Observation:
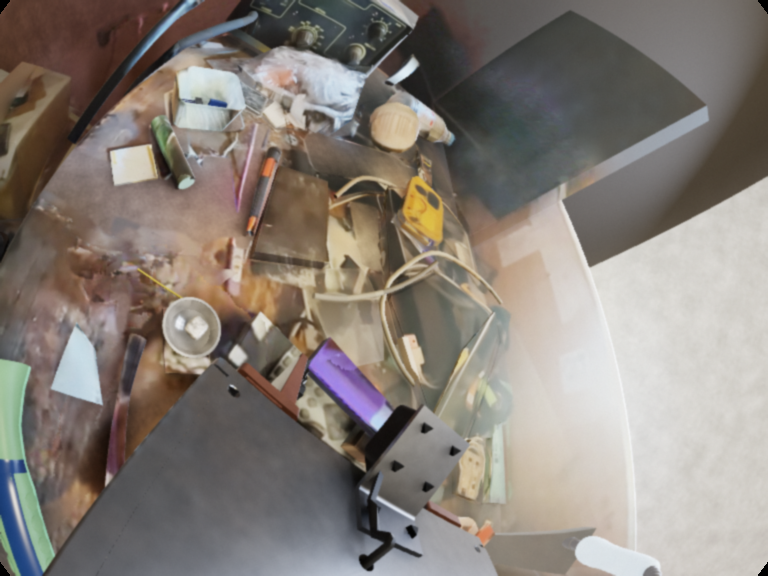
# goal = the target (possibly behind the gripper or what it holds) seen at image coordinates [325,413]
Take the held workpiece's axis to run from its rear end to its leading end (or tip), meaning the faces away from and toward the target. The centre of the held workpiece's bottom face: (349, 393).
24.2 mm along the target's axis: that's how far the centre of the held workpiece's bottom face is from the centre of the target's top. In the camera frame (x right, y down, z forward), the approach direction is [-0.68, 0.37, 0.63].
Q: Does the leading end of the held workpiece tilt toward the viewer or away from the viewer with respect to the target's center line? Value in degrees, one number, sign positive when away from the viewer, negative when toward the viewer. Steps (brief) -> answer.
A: If it were straight, the held workpiece would be seen about 39° from end-on
It's seen about 33° from end-on
Its rear end leans 39 - 33 = 6° toward the viewer, so its leading end points away from the viewer
Answer: 6
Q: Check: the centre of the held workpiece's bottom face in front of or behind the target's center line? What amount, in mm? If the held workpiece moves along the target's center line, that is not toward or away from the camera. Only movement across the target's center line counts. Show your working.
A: Leading end at (349, 393), target at (325, 413)
Gap along the axis ≈ 24.2 mm
Pushed straight on, it lands at (327, 397)
Its miss has a component of 5.0 px away from the viewer
Scale that way ≈ 1.24 px/mm
Offset = 5.0 / 1.24 = 4.0 mm
Answer: 4.0 mm behind
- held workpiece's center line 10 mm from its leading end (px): (358, 391)
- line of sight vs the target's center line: 34°
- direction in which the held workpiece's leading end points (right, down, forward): [-0.62, 0.37, 0.69]
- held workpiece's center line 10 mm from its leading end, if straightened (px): (359, 390)
